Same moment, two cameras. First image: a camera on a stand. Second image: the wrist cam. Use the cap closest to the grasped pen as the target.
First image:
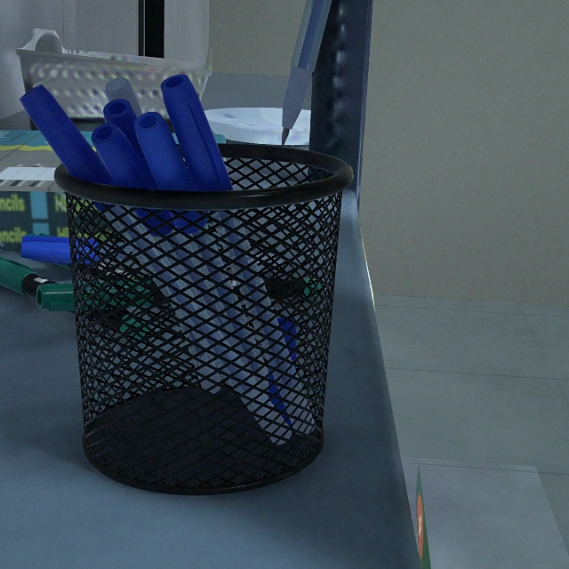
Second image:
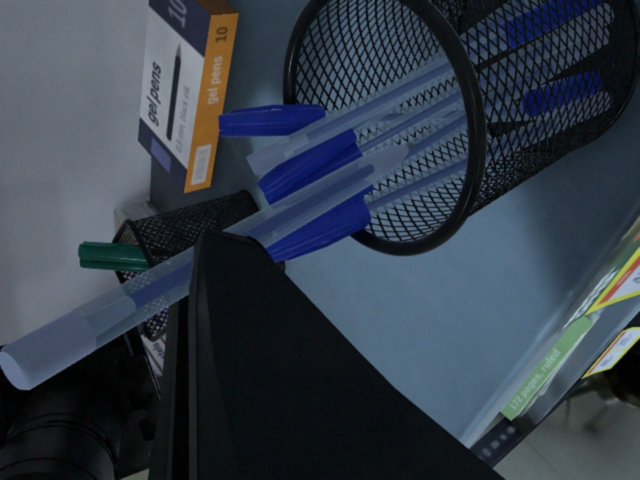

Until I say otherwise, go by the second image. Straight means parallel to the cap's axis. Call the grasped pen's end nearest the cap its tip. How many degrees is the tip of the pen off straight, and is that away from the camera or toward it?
14.7°, away from the camera

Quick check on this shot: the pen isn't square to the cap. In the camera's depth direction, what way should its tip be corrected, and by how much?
Toward the camera, 14.7°

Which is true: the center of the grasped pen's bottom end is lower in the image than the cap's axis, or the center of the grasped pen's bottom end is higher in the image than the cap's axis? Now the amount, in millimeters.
0.4 mm higher

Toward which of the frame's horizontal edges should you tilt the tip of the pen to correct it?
Toward the bottom edge

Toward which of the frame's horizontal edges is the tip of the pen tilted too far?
Toward the top edge

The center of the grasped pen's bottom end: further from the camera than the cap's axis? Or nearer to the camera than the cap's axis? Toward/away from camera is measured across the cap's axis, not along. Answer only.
further

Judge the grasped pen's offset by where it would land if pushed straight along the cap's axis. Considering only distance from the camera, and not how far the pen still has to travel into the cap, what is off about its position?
It is too far from the camera
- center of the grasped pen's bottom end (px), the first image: (282, 146)
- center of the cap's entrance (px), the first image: (282, 321)
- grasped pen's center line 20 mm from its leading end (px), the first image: (297, 84)
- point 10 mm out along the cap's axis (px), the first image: (282, 293)
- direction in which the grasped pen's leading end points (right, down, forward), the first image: [-0.25, 0.96, 0.16]
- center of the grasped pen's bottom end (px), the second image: (413, 144)
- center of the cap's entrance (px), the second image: (533, 103)
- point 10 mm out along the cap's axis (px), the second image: (515, 109)
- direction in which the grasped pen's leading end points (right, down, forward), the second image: [0.57, -0.37, 0.73]
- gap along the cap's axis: 58.8 mm
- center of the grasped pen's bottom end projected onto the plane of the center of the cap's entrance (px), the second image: (531, 102)
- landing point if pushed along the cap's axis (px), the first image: (280, 321)
